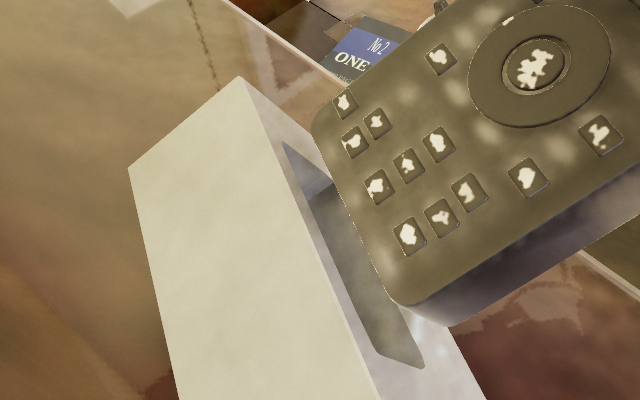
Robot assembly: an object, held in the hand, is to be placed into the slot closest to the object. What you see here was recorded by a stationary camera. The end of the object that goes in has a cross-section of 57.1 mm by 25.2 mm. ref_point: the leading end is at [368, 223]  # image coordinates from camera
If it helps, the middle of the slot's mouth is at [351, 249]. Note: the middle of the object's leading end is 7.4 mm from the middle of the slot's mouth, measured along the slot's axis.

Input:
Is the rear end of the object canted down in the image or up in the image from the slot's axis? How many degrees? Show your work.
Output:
Leading end at [368, 223]
50 mm back along its center line: [559, 89]
If it were straight, that would be at [559, 91]
The difference has a component of 1.8 px up in the image
At about 4.8 px/mm, that's 1.8 / 4.8 = 0.4 mm
Its rear end leans asin(0.4 / 50) = 0° that way
Answer: 0°
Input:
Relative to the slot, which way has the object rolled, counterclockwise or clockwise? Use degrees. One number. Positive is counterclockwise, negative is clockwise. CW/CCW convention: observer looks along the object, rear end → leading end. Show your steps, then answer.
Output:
Across its leading end, its midline runs from [329, 145] to [417, 321]
Matched to the slot, that would run from [328, 144] to [418, 321]
So it's rolled about 1° clockwise
Answer: -1
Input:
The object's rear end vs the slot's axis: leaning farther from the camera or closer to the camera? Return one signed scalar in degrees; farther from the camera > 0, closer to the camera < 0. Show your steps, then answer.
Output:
If it were straight, the object would be seen about 77° from end-on
It's seen about 76° from end-on
Its rear end leans 77 - 76 = 1° closer to the camera, so its leading end points farther from the camera
Answer: -1
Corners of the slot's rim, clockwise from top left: [278, 137], [335, 180], [430, 373], [374, 352]
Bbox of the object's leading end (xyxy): [304, 125, 439, 332]
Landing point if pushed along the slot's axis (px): [343, 241]
